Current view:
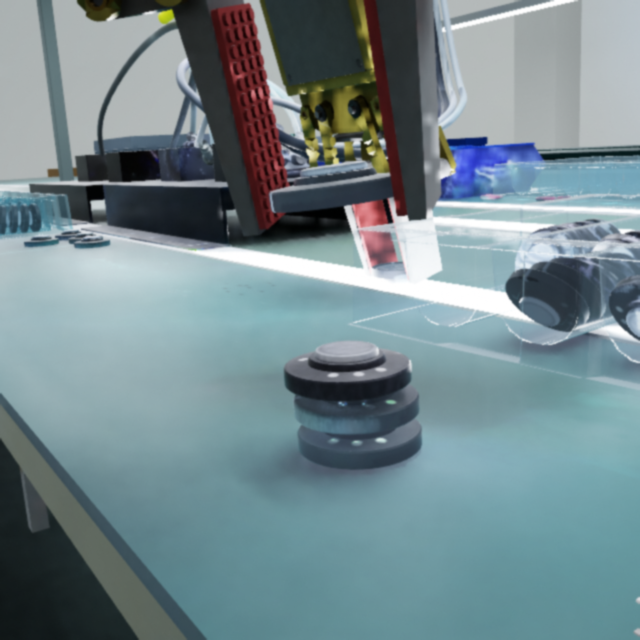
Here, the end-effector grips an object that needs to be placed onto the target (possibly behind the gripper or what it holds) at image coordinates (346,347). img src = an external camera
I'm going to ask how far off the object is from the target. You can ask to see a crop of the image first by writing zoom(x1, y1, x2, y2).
zoom(210, 110, 510, 410)
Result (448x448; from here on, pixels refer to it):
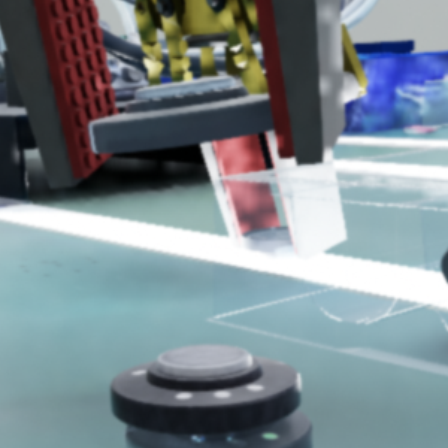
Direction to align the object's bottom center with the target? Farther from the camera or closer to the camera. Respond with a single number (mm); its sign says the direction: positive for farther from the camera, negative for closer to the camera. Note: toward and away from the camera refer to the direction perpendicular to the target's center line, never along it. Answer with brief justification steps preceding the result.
Bottom at (191, 137), target at (203, 354)
Gap along the axis ≈ 40.9 mm
Pushed straight on, it lands at (202, 358)
Its miss has a component of 3.5 px closer to the camera
Scale that way ≈ 1.37 px/mm
Offset = 3.5 / 1.37 = 2.6 mm
Answer: 2.6
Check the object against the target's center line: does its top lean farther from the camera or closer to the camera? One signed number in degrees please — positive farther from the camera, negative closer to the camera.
0
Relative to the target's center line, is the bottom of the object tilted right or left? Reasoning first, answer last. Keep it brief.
Bottom at (191, 137)
10 mm back along its center line: (183, 81)
If it were straight, that would be at (188, 80)
The difference has a component of 4.8 px left
At about 5.64 px/mm, that's 4.8 / 5.64 = 0.9 mm
Its top leans asin(0.9 / 10) = 5° that way, so its bottom points right
Answer: right
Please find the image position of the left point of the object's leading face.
(91, 151)
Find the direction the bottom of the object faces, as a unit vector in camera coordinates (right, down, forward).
[0.14, 0.97, 0.21]
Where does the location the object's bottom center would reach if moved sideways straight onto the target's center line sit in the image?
(192, 136)
